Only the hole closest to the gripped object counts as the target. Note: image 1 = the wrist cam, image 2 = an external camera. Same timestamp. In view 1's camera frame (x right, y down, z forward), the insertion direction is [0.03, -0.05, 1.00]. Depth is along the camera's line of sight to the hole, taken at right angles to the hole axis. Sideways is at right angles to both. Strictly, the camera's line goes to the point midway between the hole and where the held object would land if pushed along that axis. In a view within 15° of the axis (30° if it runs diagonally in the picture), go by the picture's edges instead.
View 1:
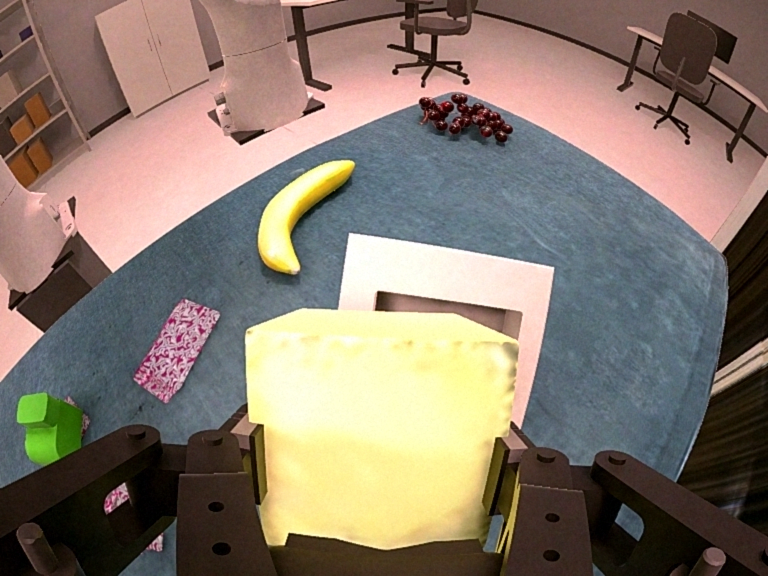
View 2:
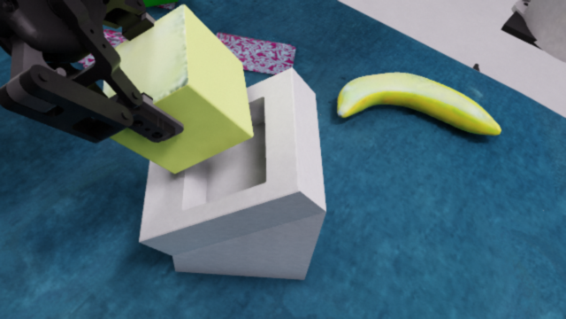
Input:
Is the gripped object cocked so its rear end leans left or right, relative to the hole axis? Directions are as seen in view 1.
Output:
Right

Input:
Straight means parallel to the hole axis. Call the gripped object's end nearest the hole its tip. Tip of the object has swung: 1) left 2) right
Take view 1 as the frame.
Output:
1

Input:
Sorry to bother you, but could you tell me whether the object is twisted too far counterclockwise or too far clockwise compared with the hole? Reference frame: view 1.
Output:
Counterclockwise
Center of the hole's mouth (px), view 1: (439, 375)
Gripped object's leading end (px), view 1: (375, 387)
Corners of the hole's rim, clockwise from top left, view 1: (375, 289), (523, 311), (492, 446), (355, 431)
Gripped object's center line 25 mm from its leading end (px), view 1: (375, 407)
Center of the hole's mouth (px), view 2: (223, 152)
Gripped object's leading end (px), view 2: (209, 117)
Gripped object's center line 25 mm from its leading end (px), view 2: (188, 101)
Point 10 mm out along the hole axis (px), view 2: (215, 146)
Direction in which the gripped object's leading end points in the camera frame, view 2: [0.49, 0.40, 0.77]
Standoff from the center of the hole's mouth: 8.7 mm
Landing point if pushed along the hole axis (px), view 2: (216, 123)
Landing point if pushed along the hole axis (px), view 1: (376, 381)

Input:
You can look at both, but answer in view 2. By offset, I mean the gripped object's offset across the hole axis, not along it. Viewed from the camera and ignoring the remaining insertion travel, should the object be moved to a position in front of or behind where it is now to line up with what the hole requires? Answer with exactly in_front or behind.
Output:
in_front

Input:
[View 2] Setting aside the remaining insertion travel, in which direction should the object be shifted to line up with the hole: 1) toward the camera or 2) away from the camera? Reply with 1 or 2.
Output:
1
